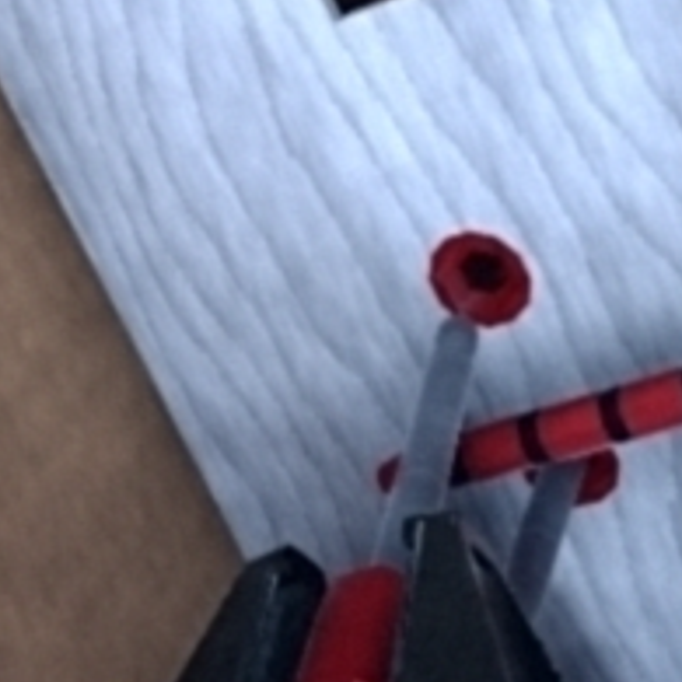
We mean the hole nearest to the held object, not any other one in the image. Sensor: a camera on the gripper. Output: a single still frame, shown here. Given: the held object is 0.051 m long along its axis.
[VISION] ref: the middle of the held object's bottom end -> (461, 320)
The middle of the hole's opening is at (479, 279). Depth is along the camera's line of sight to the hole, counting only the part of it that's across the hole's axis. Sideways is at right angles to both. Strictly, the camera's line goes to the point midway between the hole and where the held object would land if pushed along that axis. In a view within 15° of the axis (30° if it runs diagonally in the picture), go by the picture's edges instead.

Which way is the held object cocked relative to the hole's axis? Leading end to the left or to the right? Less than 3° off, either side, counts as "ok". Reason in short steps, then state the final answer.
Leading end at (461, 320)
30 mm back along its center line: (410, 525)
If it were straight, that would be at (356, 525)
The difference has a component of 47.9 px to the right
At about 13.74 px/mm, that's 47.9 / 13.74 = 3.5 mm
Its back end leans asin(3.5 / 30) = 7° that way, so its leading end points to the left
Final answer: left
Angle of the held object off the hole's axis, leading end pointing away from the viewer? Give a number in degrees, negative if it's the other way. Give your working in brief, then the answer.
Leading end at (461, 320)
30 mm back along its center line: (410, 525)
If it were straight, that would be at (356, 525)
The difference has a component of 24.9 px toward the viewer
At about 10.46 px/mm, that's 24.9 / 10.46 = 2.4 mm
Its back end leans asin(2.4 / 30) = 5° that way, so its leading end points away from the viewer
Final answer: +5
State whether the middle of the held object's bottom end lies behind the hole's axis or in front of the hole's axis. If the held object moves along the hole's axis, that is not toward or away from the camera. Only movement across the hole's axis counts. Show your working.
Leading end at (461, 320), hole at (479, 279)
Gap along the axis ≈ 3.3 mm
Pushed straight in, it lands at (470, 302)
Its miss has a component of 24.5 px away from the viewer
Scale that way ≈ 8.94 px/mm
Offset = 24.5 / 8.94 = 2.7 mm
Final answer: behind
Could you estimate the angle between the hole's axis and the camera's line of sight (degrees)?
33
